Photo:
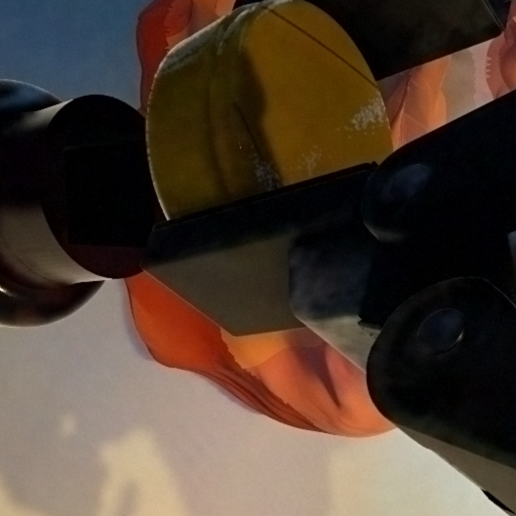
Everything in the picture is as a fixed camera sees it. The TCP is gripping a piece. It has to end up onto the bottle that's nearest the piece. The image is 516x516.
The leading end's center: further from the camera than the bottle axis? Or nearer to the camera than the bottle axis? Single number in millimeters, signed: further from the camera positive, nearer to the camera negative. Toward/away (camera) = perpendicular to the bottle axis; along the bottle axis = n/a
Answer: +0.5
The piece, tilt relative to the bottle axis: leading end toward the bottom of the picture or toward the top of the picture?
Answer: down
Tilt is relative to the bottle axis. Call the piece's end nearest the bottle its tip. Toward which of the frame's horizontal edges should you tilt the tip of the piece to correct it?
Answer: Toward the top edge
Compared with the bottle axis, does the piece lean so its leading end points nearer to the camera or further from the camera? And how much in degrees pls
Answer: 0°
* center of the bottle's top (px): [112, 188]
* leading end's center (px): [241, 163]
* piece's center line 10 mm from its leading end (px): [291, 146]
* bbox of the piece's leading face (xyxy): [145, 34, 318, 290]
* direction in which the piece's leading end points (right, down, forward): [-0.72, 0.08, 0.69]
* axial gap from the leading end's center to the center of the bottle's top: 30.1 mm
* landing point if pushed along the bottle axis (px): [114, 189]
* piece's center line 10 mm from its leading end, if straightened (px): [293, 153]
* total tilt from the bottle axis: 6°
